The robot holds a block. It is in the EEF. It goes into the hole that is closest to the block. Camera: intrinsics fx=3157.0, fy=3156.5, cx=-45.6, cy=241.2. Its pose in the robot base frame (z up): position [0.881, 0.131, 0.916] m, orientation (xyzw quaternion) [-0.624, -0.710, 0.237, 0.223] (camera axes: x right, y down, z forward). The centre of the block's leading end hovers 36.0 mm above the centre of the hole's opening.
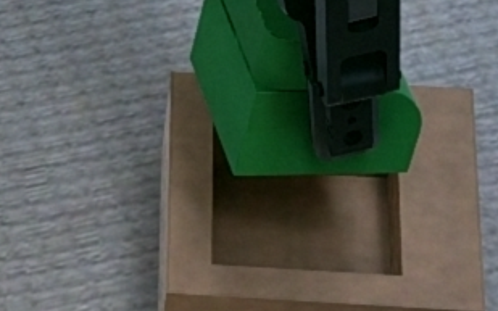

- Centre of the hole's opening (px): (305, 195)
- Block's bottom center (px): (297, 114)
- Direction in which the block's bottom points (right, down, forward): [-0.14, 0.73, 0.66]
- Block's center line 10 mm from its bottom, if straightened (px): (300, 95)
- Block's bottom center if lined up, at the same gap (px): (317, 130)
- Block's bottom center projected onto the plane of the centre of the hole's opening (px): (286, 179)
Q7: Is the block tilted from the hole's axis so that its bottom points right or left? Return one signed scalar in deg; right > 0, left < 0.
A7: -5
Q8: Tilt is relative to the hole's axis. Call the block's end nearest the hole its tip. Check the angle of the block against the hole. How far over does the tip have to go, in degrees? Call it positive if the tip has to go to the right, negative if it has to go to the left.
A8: +5°
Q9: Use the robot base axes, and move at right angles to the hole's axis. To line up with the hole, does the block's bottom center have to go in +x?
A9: Yes
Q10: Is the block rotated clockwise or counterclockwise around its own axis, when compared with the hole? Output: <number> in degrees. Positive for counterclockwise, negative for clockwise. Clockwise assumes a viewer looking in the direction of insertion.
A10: 13
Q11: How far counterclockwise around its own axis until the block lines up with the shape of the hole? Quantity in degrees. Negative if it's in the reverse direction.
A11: -13
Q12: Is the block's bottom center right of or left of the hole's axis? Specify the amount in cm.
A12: Left, 0.78 cm
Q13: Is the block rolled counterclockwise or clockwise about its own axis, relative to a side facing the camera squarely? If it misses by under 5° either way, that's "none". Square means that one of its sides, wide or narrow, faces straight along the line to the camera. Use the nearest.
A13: Counterclockwise
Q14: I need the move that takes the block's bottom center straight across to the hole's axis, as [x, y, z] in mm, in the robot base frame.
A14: [6.5, 7.3, 0.0]
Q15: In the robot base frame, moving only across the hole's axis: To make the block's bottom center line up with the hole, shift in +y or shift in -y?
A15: +y
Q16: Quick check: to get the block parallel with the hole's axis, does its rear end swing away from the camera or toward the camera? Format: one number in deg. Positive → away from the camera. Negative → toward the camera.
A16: -11
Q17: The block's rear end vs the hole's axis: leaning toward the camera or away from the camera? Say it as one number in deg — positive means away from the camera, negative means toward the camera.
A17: 11
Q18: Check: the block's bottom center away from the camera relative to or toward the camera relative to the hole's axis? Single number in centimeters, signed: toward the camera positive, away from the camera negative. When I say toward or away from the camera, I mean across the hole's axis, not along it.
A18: -0.59
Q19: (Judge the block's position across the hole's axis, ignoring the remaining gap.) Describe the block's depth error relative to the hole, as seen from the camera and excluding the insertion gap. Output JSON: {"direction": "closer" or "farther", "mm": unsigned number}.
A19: {"direction": "farther", "mm": 5.9}
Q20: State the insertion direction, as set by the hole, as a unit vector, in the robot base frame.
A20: [0.00, 0.00, -1.00]
